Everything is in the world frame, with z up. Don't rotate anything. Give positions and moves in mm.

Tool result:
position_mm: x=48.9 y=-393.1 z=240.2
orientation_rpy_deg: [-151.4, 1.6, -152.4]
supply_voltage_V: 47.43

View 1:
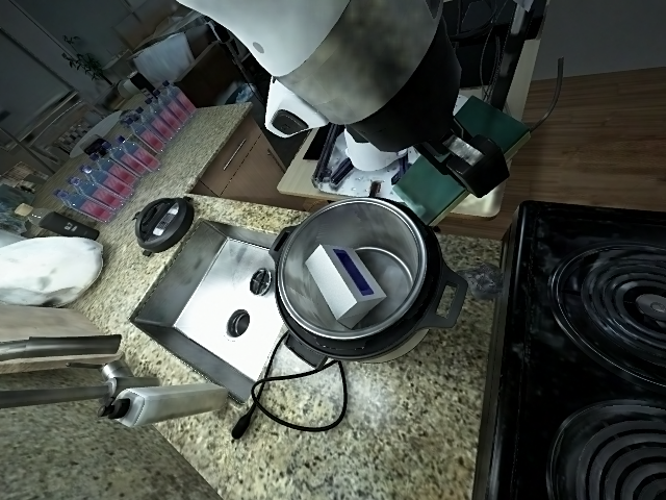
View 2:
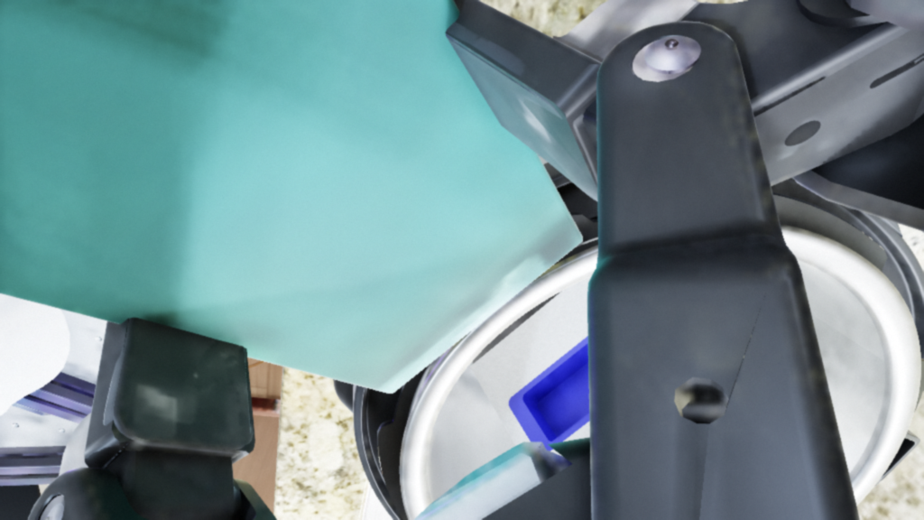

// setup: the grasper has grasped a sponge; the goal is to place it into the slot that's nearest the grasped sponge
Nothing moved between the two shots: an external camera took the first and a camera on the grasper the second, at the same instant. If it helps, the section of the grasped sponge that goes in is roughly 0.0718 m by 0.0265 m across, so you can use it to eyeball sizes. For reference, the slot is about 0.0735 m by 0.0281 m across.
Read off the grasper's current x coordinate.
48.9
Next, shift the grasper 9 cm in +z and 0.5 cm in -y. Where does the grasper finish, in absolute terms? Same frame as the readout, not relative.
x=48.9 y=-398.1 z=330.2
